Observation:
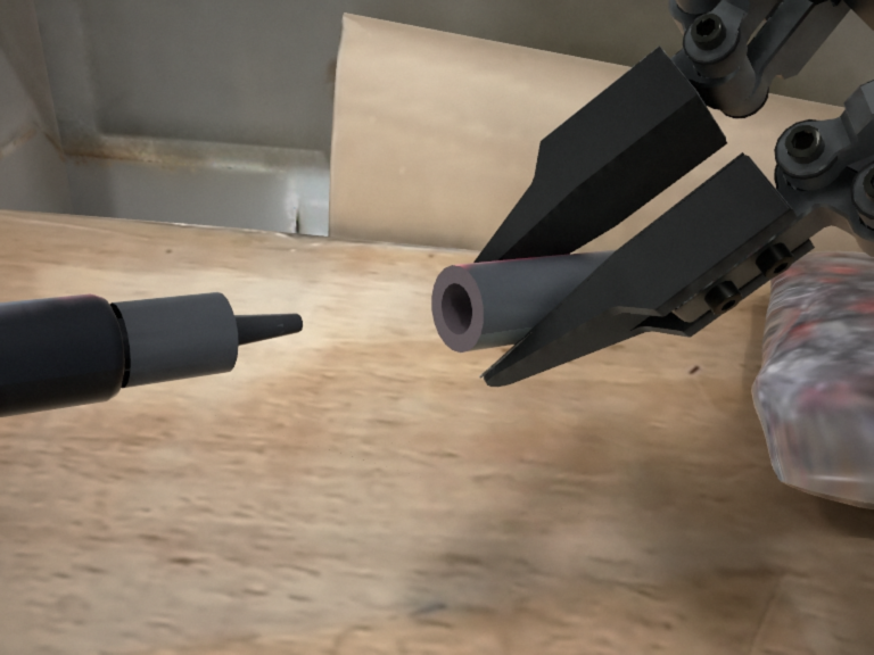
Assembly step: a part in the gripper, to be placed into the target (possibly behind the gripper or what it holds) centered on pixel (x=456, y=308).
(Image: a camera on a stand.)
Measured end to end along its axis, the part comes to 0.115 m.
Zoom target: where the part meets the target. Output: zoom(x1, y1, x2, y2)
zoom(100, 90, 630, 620)
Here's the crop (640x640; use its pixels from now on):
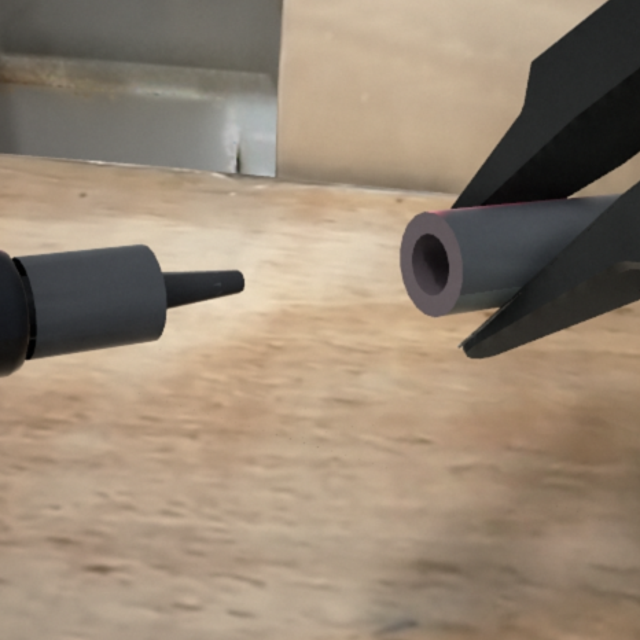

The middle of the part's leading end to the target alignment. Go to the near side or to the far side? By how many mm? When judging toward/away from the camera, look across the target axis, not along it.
4.5 mm to the far side

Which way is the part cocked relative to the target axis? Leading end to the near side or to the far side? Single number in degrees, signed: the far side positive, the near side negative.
-1

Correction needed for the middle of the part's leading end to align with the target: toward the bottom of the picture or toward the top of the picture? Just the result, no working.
Down

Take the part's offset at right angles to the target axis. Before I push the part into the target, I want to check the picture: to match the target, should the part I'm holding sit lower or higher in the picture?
lower
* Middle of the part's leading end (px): (240, 281)
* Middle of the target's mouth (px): (430, 264)
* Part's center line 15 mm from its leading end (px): (126, 295)
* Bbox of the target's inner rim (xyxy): [412, 233, 449, 295]
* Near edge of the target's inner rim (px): (448, 262)
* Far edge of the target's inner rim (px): (412, 266)
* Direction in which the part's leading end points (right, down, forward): [0.82, -0.12, 0.56]
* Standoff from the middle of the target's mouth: 32.6 mm
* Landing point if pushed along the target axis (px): (447, 256)
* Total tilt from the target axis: 1°
